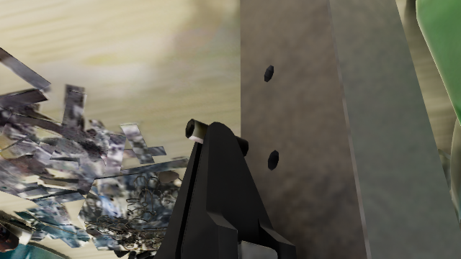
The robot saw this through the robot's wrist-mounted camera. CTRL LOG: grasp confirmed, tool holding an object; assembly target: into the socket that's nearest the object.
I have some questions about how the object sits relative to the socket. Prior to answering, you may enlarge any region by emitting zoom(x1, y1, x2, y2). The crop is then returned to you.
zoom(180, 80, 320, 220)
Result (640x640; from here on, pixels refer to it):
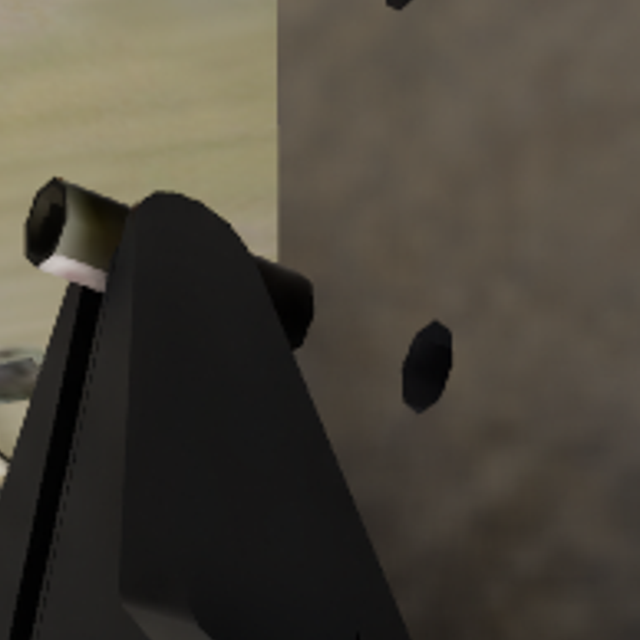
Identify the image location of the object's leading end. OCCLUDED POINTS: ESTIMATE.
[290, 314]
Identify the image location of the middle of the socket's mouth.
[427, 366]
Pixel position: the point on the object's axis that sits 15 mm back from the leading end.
[68, 230]
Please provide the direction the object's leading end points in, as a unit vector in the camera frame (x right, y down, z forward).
[0.80, 0.32, 0.51]
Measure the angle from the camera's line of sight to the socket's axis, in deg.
58 deg
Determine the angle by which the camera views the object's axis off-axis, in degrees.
57 deg
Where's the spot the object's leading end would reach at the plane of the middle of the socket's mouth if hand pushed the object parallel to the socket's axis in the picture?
[448, 375]
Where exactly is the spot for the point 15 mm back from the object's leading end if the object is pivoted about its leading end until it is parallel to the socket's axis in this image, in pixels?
[60, 225]
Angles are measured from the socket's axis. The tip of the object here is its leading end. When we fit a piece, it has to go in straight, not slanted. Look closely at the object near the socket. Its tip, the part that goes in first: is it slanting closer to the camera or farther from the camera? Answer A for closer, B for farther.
B
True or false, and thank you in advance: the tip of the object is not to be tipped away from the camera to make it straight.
True
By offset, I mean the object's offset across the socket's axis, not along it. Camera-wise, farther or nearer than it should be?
Nearer
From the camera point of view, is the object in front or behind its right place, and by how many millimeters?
In front, 2.6 mm
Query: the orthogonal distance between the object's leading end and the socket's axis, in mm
2.6 mm
